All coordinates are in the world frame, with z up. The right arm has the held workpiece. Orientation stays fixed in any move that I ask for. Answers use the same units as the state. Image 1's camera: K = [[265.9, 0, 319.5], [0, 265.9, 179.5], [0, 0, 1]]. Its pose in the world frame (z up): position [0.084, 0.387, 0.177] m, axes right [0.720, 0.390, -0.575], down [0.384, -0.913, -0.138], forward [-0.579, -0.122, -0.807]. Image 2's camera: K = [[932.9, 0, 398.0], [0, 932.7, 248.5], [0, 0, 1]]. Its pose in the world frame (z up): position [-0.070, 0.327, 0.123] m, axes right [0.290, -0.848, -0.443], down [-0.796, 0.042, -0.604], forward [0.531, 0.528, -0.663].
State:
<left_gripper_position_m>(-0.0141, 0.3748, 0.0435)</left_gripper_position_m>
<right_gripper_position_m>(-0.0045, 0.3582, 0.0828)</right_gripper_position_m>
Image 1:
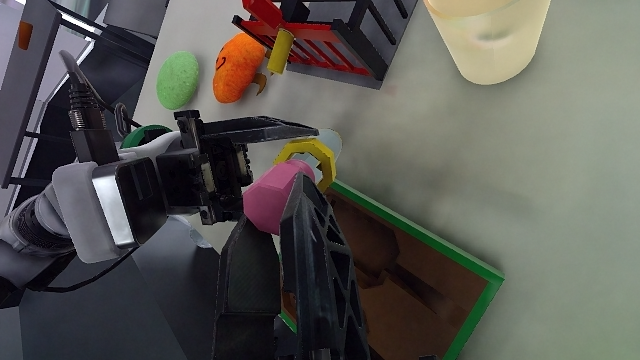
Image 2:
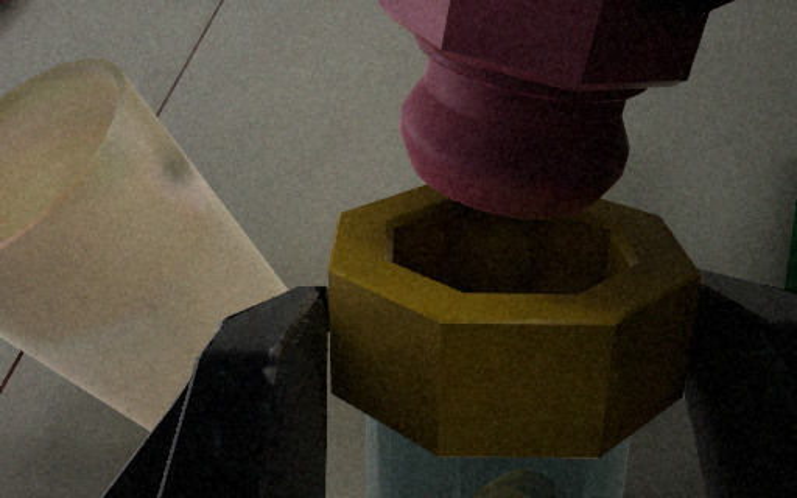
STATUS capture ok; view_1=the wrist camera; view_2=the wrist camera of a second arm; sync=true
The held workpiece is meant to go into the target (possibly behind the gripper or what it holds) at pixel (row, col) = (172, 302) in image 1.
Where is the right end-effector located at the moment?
(-0.0045, 0.3582, 0.0828)

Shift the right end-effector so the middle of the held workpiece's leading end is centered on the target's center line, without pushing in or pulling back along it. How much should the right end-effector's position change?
(0.0003, -0.0006, -0.0004)

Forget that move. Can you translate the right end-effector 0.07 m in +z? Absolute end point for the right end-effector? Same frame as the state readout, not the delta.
(-0.0045, 0.3582, 0.1528)
